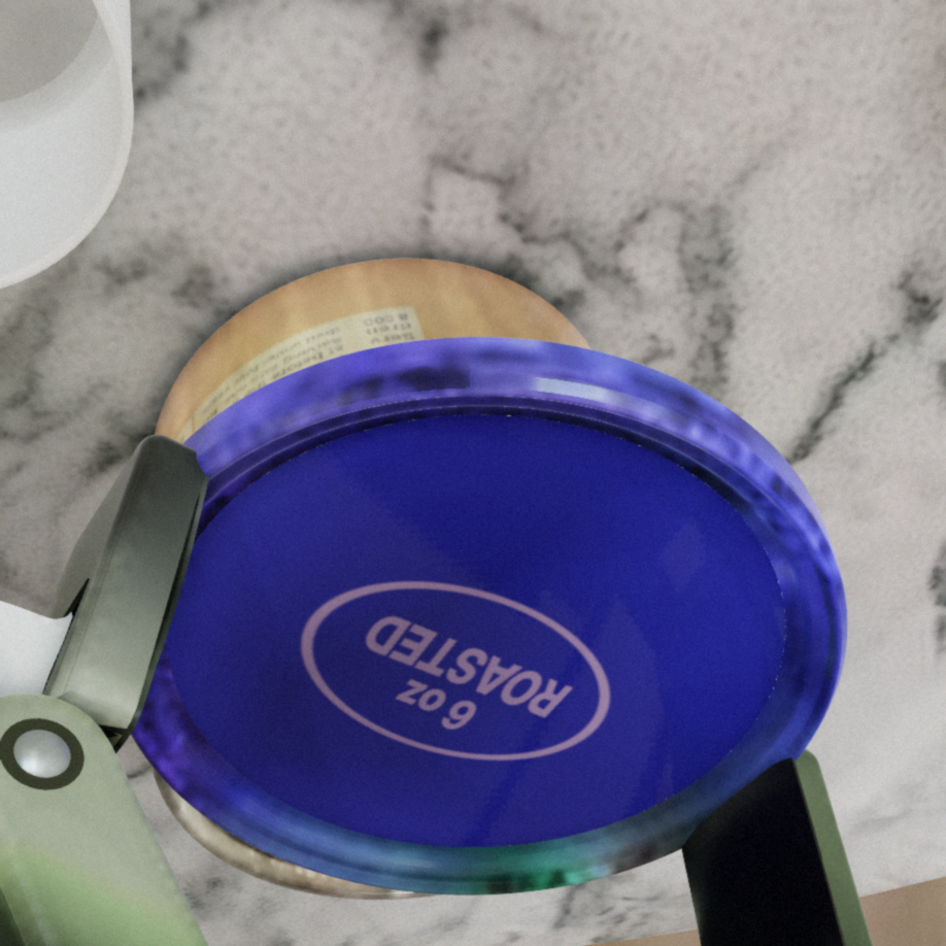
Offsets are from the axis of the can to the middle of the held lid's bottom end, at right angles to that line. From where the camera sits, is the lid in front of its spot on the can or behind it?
in front

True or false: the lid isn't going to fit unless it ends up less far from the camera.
False

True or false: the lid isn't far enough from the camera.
True

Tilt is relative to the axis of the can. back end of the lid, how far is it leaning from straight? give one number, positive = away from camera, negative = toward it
-2°

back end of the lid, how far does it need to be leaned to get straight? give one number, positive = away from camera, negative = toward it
+2°

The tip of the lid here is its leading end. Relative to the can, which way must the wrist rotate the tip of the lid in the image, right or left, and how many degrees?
Left, 12 degrees
